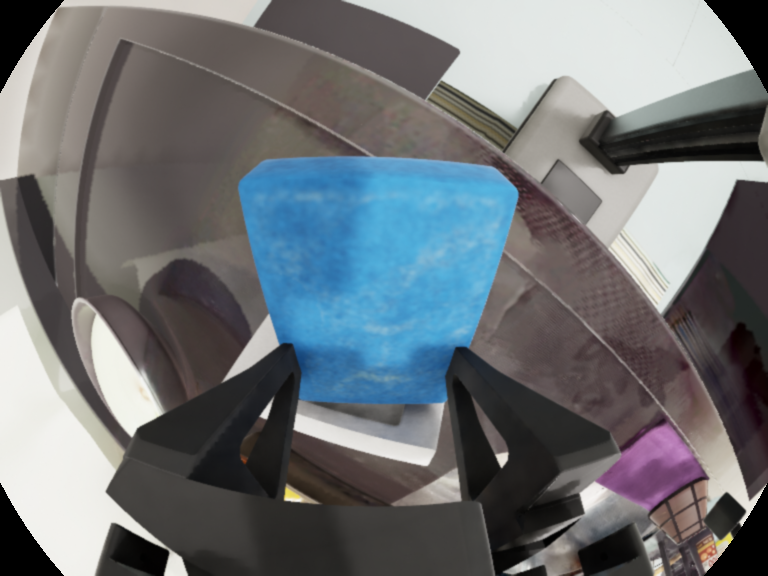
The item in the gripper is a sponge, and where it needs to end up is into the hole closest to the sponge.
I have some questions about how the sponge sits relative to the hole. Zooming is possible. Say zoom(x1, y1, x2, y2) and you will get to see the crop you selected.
zoom(150, 100, 540, 490)
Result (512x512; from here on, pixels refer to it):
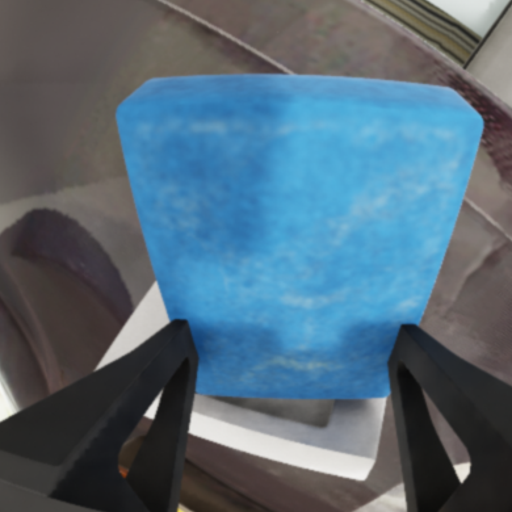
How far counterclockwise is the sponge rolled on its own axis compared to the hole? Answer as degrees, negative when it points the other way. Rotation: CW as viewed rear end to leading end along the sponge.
15
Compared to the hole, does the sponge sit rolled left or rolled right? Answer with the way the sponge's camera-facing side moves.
Right
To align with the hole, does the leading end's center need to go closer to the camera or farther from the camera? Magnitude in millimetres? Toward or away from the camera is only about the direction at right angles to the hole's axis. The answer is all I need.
Farther, 7 mm
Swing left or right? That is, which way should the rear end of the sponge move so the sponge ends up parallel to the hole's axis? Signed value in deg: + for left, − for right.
1
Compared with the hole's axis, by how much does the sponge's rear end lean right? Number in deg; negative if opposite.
1
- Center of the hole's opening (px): [240, 377]
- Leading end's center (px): [292, 377]
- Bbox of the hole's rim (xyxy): [145, 330, 341, 429]
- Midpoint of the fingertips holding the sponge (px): [293, 328]
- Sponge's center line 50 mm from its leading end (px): [294, 288]
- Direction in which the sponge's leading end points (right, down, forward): [-0.04, 0.76, 0.65]
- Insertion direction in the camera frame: [-0.02, 0.76, 0.65]
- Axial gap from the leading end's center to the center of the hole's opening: 7 mm
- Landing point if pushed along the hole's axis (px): [292, 386]
